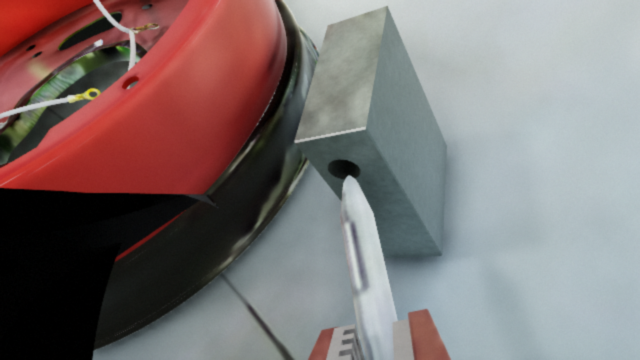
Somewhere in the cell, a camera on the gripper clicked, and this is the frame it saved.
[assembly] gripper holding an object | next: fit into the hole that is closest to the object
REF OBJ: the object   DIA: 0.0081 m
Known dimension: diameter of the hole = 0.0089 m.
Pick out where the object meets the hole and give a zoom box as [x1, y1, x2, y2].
[270, 130, 420, 280]
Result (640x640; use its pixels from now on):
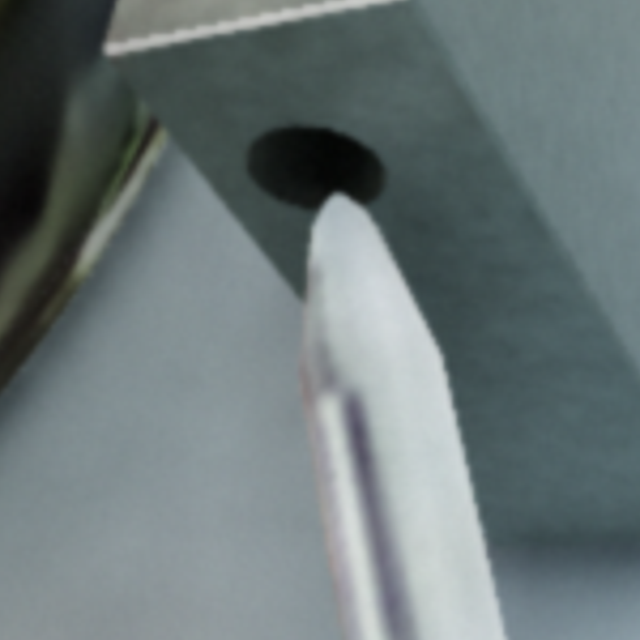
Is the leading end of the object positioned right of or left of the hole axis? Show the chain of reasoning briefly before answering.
Leading end at (336, 199), hole at (315, 170)
Gap along the axis ≈ 2.0 mm
Pushed straight in, it lands at (341, 172)
Its miss has a component of 26.2 px right
Scale that way ≈ 16.06 px/mm
Offset = 26.2 / 16.06 = 1.6 mm
So: Right
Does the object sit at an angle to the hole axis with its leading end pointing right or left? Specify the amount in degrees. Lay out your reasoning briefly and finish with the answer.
Leading end at (336, 199)
20 mm back along its center line: (388, 466)
If it were straight, that would be at (282, 488)
The difference has a component of 99.1 px right
At about 18.16 px/mm, that's 99.1 / 18.16 = 5.5 mm
Its tail end leans asin(5.5 / 20) = 16° that way, so its leading end points left
So: Left, 16 degrees
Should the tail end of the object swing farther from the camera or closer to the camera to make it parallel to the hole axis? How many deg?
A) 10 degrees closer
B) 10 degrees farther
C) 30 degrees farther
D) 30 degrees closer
B
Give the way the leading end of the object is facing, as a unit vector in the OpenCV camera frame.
[-0.10, -0.73, 0.67]
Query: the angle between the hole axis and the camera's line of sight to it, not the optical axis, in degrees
55 degrees
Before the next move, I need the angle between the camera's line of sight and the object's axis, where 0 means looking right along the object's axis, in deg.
48 degrees
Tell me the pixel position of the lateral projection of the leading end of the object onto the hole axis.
(310, 196)
